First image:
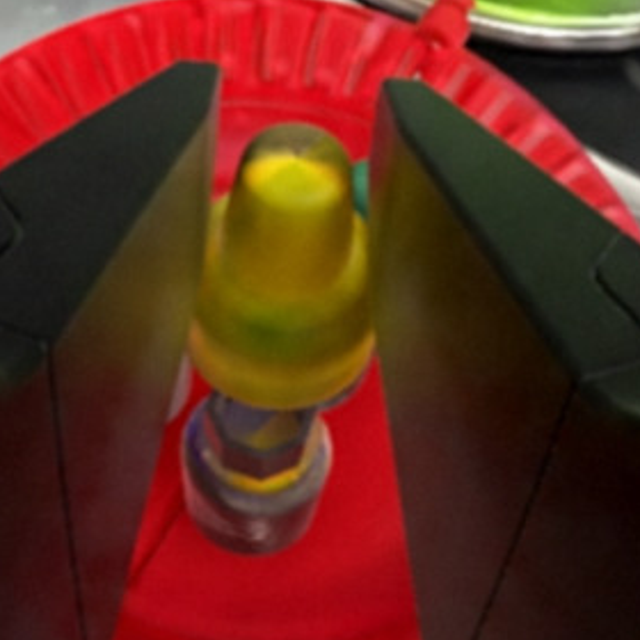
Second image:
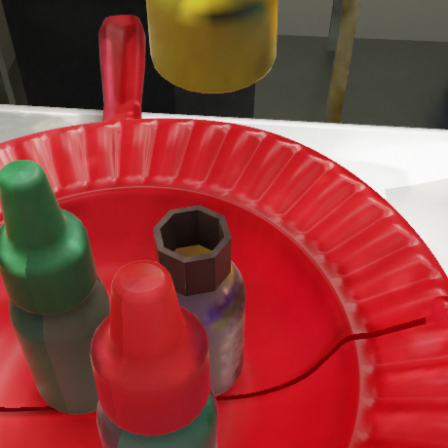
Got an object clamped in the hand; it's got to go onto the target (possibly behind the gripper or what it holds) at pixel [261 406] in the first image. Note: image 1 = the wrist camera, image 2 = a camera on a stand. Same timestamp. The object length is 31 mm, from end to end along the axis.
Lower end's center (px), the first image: (276,325)
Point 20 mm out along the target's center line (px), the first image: (269,351)
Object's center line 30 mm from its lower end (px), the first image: (297,167)
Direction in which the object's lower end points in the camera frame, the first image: [-0.10, 0.63, 0.77]
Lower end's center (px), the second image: (213,57)
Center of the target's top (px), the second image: (191,232)
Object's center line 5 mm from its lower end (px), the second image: (212,30)
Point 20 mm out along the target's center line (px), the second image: (188,158)
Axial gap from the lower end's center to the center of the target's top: 39.1 mm
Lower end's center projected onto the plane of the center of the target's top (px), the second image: (214,223)
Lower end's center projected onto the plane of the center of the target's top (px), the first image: (259,440)
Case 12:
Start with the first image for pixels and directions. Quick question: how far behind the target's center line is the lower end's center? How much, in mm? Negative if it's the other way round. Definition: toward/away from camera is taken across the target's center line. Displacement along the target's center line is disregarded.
-5.4
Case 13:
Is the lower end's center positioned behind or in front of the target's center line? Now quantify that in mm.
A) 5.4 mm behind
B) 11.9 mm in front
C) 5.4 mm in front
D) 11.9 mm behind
C
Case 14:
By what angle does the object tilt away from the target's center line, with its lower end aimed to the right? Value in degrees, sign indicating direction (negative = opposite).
0
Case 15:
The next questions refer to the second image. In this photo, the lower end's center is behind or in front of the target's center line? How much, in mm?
Behind, 2.5 mm
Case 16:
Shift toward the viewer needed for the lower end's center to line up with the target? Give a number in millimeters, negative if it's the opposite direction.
2.5
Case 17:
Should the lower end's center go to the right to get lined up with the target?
No
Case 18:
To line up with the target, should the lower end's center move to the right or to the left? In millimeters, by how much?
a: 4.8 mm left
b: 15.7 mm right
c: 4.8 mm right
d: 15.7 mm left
a
